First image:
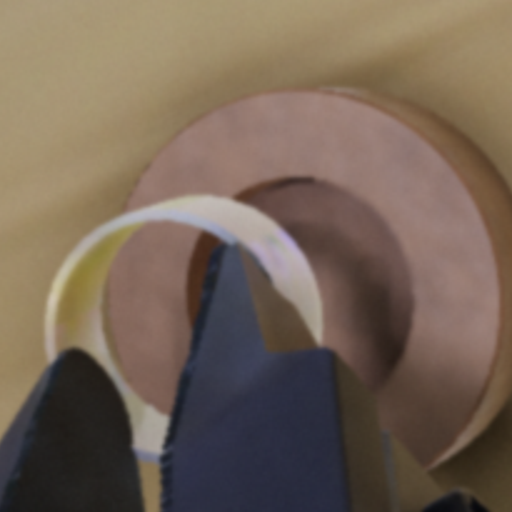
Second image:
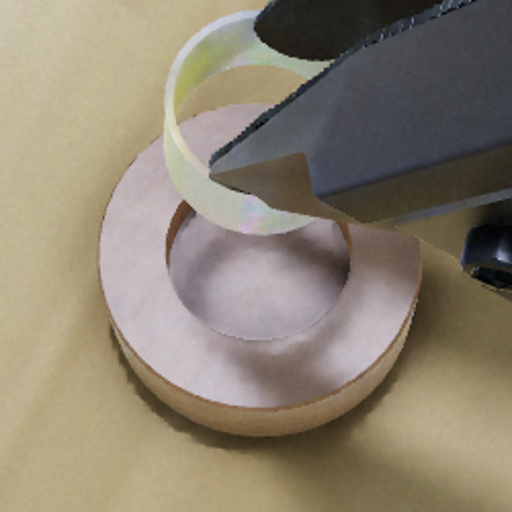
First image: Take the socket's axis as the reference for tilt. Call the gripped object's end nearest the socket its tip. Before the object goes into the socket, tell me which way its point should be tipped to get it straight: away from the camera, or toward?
Toward
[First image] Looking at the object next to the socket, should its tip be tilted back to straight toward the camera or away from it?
Its tip should be tilted back toward the camera.
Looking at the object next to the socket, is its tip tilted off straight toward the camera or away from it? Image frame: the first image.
Its tip is tilted off away from the camera.
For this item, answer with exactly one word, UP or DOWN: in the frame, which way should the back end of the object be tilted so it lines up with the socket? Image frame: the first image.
UP
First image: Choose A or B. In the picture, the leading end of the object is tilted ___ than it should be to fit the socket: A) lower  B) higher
B
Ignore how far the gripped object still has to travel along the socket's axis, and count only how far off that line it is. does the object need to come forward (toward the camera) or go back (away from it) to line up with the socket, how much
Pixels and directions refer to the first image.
back, 1.7 mm
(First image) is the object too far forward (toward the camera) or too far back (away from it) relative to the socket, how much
too far forward, 1.7 mm
